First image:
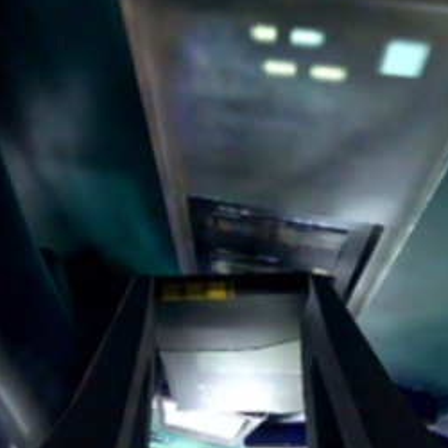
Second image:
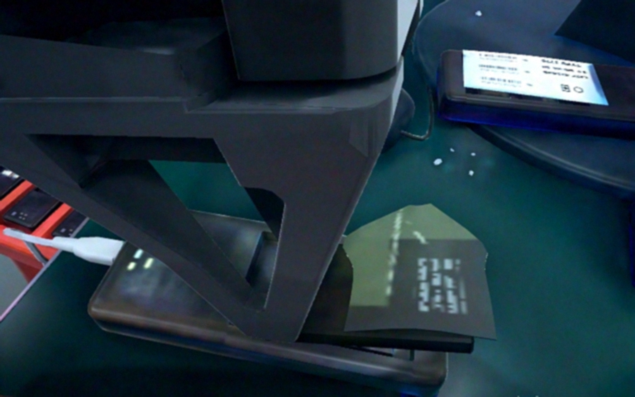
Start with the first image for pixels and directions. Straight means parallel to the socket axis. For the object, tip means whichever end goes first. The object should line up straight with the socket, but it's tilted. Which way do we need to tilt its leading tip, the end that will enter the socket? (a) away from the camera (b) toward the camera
b
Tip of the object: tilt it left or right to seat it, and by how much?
Right by 11°
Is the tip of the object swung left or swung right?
It's swung left.
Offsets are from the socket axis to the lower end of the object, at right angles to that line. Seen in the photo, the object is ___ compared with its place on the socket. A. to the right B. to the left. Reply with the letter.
B
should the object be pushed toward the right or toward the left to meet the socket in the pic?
toward the right
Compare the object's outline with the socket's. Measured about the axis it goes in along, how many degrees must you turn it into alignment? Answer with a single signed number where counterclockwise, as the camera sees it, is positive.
-2 degrees
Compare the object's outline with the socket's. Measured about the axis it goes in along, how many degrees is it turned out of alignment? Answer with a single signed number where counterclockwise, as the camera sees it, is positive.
+2 degrees
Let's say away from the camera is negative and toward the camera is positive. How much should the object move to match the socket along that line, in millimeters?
+12.4 mm
